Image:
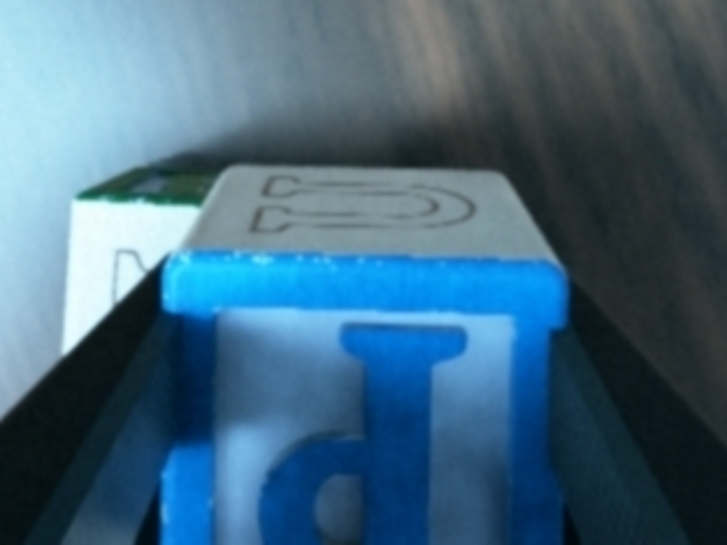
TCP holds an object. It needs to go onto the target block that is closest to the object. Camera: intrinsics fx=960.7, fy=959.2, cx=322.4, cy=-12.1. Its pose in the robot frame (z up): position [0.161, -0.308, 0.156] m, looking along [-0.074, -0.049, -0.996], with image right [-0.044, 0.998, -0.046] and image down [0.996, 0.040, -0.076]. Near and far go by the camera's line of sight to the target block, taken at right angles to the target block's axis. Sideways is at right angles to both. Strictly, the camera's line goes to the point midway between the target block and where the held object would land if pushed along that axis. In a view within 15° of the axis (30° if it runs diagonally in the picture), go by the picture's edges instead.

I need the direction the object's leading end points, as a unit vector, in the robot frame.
[-0.11, -0.01, -0.99]
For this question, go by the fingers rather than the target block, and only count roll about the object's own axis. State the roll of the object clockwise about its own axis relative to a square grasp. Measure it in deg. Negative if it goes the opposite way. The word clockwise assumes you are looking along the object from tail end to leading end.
-1
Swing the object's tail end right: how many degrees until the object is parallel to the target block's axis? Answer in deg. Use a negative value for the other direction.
-2
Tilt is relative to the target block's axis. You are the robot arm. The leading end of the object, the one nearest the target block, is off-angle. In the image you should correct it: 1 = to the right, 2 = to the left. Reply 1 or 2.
1
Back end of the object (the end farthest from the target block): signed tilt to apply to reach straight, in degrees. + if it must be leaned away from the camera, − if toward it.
-6°
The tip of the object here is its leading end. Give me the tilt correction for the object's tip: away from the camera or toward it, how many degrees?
Away from the camera, 6°
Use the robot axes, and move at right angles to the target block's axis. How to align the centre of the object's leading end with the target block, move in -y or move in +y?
-y
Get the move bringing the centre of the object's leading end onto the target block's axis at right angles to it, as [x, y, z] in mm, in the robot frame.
[6.0, -19.4, 0.0]
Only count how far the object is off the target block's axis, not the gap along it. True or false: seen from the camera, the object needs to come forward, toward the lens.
False
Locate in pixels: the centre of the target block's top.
(191, 334)
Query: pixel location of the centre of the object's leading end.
(361, 307)
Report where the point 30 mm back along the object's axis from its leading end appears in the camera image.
(361, 455)
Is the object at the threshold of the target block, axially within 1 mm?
no
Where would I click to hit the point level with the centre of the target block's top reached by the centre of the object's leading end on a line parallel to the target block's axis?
(362, 290)
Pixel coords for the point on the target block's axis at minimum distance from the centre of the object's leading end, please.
(177, 354)
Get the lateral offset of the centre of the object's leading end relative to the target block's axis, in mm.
20 mm
